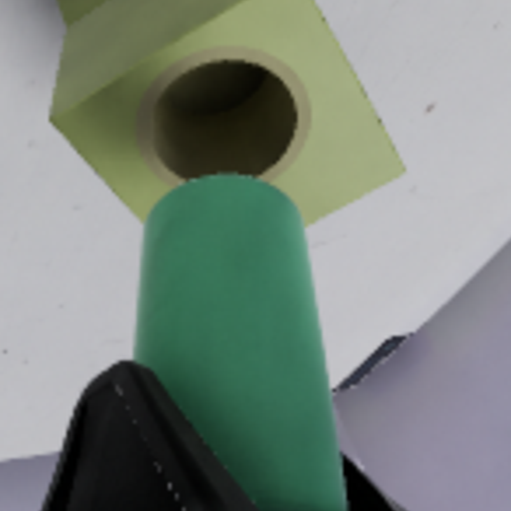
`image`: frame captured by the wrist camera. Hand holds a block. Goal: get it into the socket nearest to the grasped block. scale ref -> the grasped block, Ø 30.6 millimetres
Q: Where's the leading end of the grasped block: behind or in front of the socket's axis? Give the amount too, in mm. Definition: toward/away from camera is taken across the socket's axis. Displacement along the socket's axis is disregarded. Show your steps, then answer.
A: Leading end at (223, 232), socket at (224, 126)
Gap along the axis ≈ 31.4 mm
Pushed straight in, it lands at (206, 142)
Its miss has a component of 12.3 px away from the viewer
Scale that way ≈ 3.76 px/mm
Offset = 12.3 / 3.76 = 3.3 mm
So: 3.3 mm behind
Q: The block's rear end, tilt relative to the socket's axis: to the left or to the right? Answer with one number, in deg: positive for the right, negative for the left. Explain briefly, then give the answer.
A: Leading end at (223, 232)
30 mm back along its center line: (228, 362)
If it were straight, that would be at (246, 354)
The difference has a component of 19.2 px to the left
At about 6.35 px/mm, that's 19.2 / 6.35 = 3.0 mm
Its rear end leans asin(3.0 / 30) = 6° that way, so its leading end points to the right
So: -6
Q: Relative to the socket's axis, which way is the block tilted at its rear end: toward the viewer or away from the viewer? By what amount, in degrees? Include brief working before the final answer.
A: If it were straight, the block would be seen about 41° from end-on
It's seen about 44° from end-on
Its rear end leans 44 - 41 = 3° away from the viewer, so its leading end points toward the viewer
So: 3° away
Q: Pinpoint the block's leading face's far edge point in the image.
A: (235, 285)
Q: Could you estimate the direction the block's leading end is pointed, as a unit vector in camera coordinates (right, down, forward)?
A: [-0.02, -0.64, 0.77]
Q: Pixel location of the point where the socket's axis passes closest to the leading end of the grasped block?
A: (244, 214)
